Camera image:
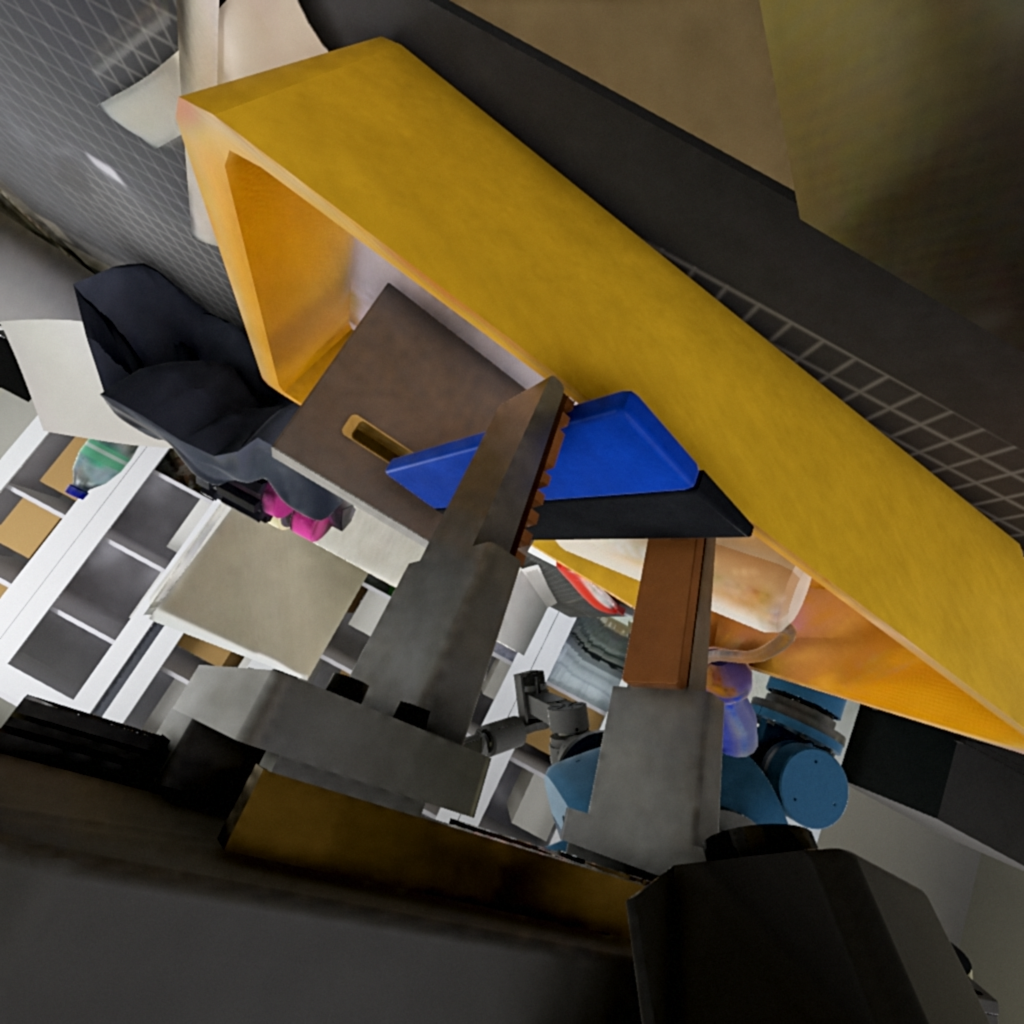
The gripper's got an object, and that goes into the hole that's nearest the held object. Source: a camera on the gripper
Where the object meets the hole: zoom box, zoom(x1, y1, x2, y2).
zoom(240, 180, 870, 810)
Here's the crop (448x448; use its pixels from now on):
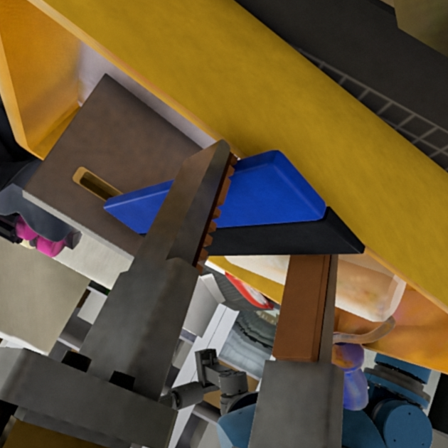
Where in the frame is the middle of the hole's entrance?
(125, 204)
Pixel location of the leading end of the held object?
(142, 231)
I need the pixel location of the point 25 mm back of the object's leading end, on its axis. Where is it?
(172, 228)
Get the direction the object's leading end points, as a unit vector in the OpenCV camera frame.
[-0.62, 0.04, 0.78]
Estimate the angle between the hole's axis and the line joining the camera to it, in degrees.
15
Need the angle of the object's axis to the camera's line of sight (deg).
31
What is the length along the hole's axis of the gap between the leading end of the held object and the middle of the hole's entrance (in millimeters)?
10.6
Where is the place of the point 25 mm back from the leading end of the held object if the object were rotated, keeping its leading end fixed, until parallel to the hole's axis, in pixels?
(159, 228)
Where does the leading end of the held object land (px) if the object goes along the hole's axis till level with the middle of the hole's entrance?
(136, 232)
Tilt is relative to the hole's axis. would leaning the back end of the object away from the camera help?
no
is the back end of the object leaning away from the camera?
yes
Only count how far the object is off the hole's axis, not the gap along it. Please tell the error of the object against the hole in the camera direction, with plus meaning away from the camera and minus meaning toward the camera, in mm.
+1.6 mm
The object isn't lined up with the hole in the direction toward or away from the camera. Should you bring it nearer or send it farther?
Nearer
